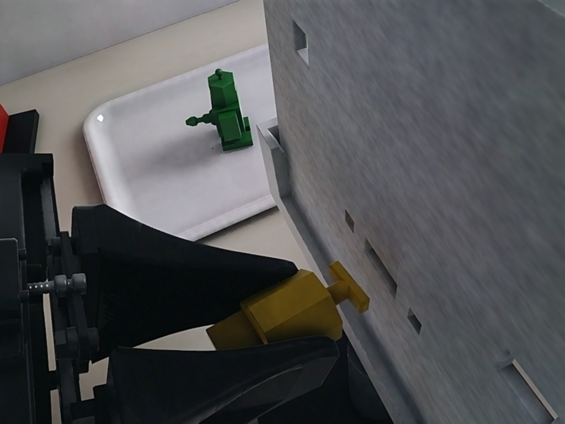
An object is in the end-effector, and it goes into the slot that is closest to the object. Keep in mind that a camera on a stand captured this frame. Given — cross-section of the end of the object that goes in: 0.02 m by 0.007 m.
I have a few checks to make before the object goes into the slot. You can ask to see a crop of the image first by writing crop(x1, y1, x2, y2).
crop(200, 154, 470, 424)
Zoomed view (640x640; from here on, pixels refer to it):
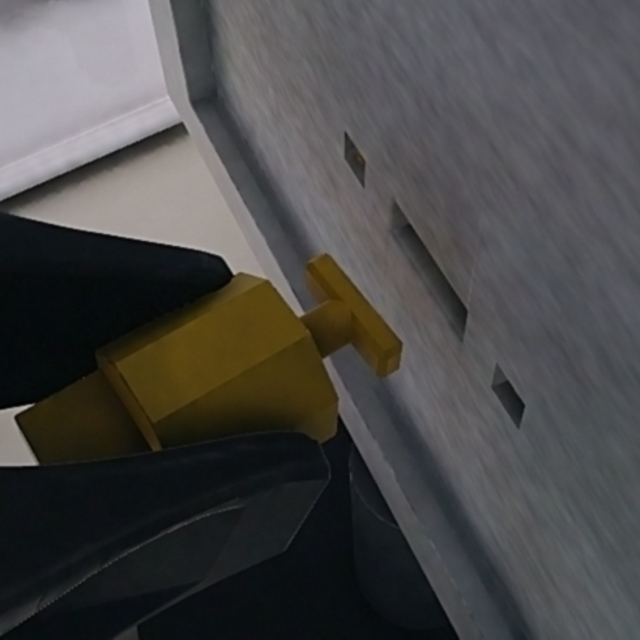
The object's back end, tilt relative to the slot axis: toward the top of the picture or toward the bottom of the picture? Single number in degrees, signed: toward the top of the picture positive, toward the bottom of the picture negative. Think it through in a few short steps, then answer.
Leading end at (364, 307)
30 mm back along its center line: (192, 406)
If it were straight, that would be at (178, 382)
The difference has a component of 27.1 px toward the bottom of the picture
At about 7.12 px/mm, that's 27.1 / 7.12 = 3.8 mm
Its back end leans asin(3.8 / 30) = 7° that way, so its leading end points toward the top of the picture
Answer: -7
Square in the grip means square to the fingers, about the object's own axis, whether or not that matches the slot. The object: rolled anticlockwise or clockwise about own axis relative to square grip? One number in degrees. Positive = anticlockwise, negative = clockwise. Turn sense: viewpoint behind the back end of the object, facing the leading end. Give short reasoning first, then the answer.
Across its leading end, its midline runs from (326, 260) to (405, 357)
Square in the fingers, that would run from (326, 261) to (406, 356)
So it's rolled about 1° clockwise
Answer: -1
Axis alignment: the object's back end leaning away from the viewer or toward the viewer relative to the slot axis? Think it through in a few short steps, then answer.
If it were straight, the object would be seen about 75° from end-on
It's seen about 70° from end-on
Its back end leans 75 - 70 = 5° toward the viewer, so its leading end points away from the viewer
Answer: Toward
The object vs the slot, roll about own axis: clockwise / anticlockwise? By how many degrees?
Clockwise, 1°
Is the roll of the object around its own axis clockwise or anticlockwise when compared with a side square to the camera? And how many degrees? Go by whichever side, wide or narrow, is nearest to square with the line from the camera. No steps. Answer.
Anticlockwise, 25°
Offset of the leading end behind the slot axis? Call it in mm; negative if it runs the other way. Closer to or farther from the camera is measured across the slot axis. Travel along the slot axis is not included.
3.3
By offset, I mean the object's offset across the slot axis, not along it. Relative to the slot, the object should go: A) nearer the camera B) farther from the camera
A
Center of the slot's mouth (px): (424, 268)
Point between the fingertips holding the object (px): (244, 394)
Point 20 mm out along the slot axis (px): (302, 317)
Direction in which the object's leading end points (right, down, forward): [0.86, -0.43, 0.30]
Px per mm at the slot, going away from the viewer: 2.1
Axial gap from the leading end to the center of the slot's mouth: 9.9 mm
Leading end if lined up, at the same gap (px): (364, 292)
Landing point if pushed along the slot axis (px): (423, 283)
